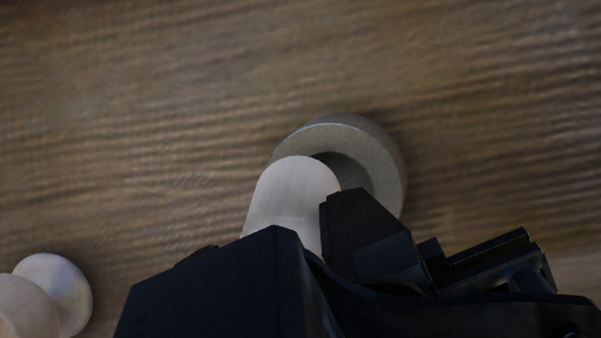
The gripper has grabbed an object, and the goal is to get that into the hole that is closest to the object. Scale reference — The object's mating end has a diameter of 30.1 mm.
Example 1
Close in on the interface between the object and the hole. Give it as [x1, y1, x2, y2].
[190, 80, 390, 280]
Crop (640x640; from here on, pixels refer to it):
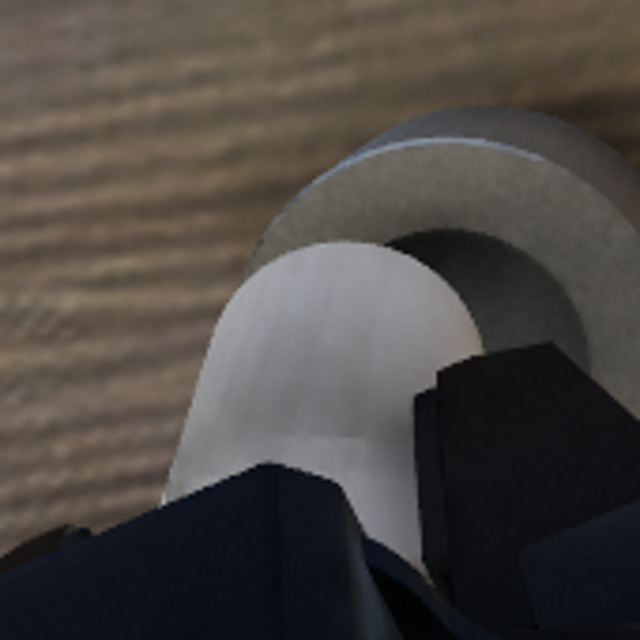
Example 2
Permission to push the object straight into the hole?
No. Swing the object's rear end 11° left, pivoting on its leading end. Shift the object 0.9 cm right and 0.2 cm down in the image. Then guide it straight in.
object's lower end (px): (346, 377)
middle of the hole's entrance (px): (450, 365)
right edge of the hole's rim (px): (590, 372)
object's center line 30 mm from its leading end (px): (341, 463)
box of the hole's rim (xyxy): [314, 228, 590, 498]
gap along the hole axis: 1.7 cm
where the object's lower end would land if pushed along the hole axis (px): (377, 341)
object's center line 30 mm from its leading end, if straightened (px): (279, 454)
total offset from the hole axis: 0.9 cm
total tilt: 11°
